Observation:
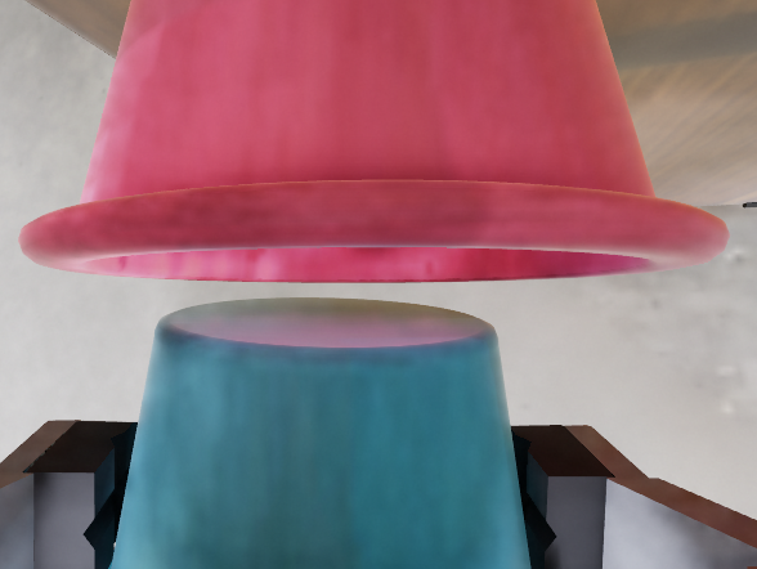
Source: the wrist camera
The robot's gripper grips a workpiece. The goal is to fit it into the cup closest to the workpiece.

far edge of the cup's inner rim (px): [350, 281]
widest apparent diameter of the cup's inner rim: 563 px
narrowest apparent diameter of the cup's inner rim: 32 px
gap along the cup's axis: 5.8 mm
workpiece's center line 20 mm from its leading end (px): [324, 433]
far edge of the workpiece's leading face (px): [329, 296]
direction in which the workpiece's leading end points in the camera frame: [0.02, -1.00, 0.10]
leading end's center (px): [326, 314]
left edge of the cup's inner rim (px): [114, 274]
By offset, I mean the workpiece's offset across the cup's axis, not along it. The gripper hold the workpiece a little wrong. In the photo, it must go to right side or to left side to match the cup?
Right side
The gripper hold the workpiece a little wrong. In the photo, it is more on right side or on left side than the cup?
Left side
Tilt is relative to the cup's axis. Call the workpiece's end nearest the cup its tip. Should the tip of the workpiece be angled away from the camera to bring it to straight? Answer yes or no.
yes
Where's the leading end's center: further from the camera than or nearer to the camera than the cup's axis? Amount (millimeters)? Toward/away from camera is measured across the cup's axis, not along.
Can't tell exactly from this view: somewhere between 18.0 mm further and 29.0 mm further. A closer look or another angle would help.
